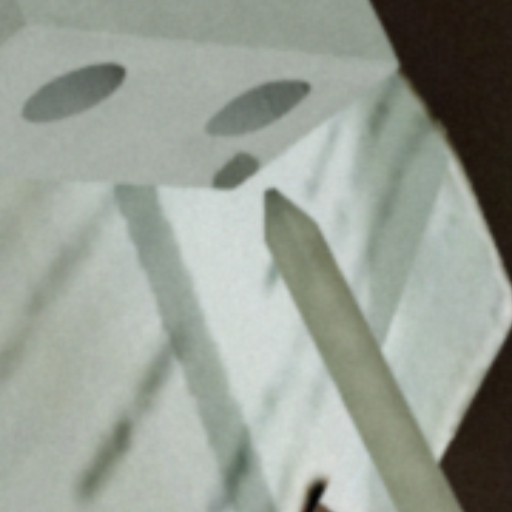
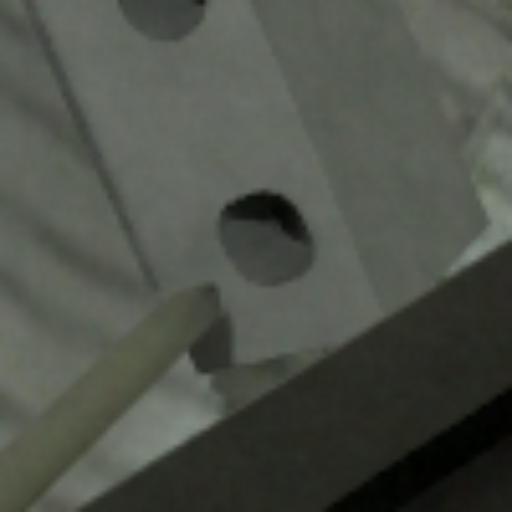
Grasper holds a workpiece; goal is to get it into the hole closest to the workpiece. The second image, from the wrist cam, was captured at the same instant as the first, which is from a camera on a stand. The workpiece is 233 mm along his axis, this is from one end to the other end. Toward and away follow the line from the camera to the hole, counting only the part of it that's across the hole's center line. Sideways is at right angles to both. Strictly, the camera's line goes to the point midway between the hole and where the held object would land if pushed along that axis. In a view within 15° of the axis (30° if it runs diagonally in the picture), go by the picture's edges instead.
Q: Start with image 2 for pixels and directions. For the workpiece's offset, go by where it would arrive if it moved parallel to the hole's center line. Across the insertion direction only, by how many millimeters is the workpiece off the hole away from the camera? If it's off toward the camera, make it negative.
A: +4.3 mm
